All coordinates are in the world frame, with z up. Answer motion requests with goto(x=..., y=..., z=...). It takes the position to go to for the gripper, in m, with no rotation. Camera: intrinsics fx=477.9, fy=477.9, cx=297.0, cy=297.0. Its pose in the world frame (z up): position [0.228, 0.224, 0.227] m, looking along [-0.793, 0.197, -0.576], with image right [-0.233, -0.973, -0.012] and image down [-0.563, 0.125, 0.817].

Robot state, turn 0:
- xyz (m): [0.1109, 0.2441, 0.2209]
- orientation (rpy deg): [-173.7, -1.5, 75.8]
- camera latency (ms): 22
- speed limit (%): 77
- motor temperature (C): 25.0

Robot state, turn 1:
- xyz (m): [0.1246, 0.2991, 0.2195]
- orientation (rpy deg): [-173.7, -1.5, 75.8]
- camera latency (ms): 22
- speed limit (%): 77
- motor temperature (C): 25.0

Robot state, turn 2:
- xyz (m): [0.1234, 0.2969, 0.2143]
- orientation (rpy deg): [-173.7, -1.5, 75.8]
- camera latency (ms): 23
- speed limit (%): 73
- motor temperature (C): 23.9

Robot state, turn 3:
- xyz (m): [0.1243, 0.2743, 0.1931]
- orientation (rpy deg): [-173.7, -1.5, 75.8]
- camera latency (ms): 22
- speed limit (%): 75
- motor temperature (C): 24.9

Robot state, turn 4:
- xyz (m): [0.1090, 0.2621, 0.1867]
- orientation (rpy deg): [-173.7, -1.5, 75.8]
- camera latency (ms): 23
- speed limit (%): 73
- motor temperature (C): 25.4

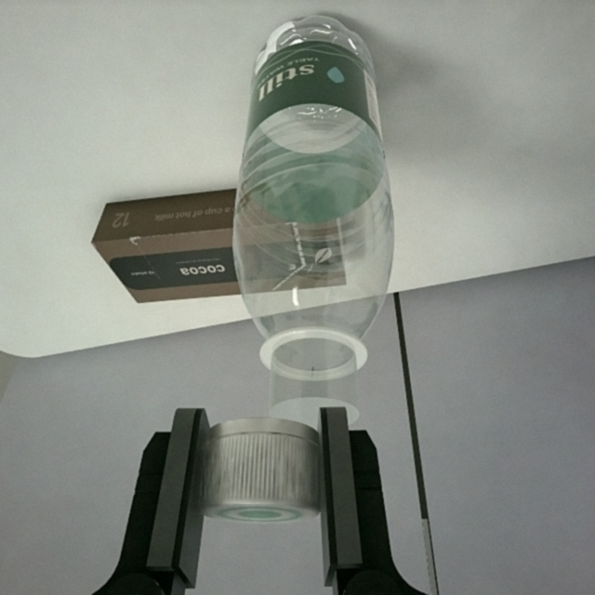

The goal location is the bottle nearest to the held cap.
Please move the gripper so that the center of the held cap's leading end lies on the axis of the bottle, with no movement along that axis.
goto(x=0.1045, y=0.2493, z=0.1867)

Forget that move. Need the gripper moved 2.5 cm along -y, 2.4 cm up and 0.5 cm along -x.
goto(x=0.1040, y=0.2371, z=0.2107)
